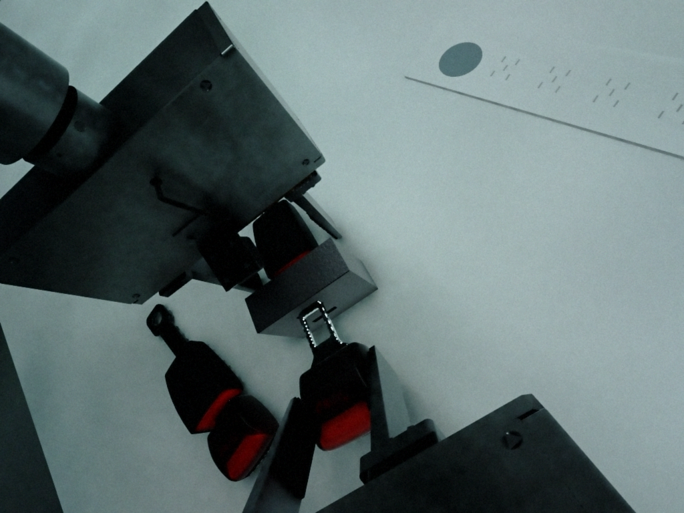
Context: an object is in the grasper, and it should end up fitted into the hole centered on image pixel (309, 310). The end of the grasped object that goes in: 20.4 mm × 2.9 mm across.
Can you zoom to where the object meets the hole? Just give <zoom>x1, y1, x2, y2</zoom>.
<zoom>230, 230, 410, 410</zoom>
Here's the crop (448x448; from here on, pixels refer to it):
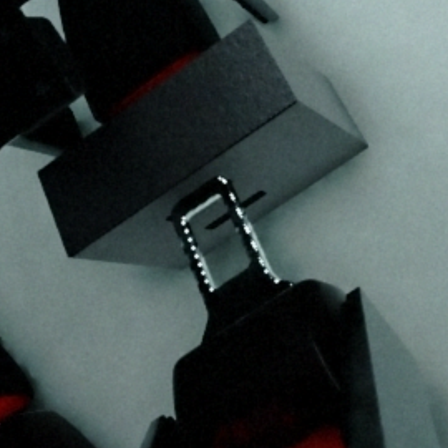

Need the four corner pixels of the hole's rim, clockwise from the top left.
[163, 219], [225, 178], [234, 181], [174, 222]

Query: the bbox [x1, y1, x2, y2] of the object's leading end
[169, 172, 224, 208]

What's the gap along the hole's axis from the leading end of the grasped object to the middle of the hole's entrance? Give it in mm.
3.0 mm

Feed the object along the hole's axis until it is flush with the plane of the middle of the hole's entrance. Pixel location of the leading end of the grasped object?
[192, 181]

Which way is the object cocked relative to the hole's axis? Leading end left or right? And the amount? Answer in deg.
Right, 2 degrees

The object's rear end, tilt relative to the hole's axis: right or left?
Left

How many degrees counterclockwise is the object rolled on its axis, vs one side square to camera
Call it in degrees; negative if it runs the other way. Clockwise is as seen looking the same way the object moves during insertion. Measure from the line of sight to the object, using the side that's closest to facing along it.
23

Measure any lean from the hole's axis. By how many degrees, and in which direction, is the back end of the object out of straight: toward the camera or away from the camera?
5°, toward the camera

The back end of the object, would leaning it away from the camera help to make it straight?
Yes

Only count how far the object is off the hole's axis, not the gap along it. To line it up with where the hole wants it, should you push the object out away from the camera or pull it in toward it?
Push out

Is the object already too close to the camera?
Yes
